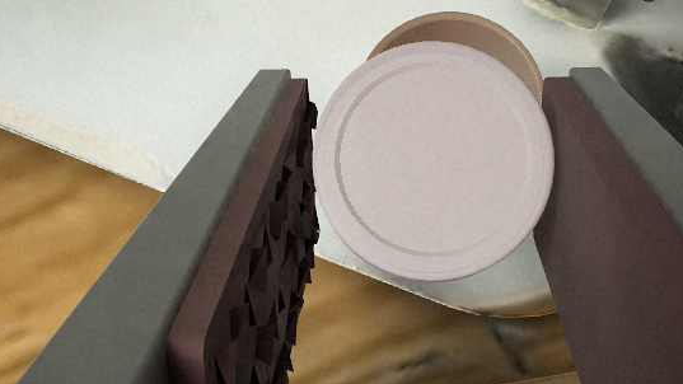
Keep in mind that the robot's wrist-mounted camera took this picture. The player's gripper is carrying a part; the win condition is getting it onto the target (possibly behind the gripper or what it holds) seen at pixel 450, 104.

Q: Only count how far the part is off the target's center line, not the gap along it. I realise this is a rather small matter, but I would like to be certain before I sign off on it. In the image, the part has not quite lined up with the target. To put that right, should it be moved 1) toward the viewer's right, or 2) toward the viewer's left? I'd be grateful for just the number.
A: 1
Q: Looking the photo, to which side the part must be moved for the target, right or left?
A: Right
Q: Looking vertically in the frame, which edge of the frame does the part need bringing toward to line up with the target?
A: The top edge
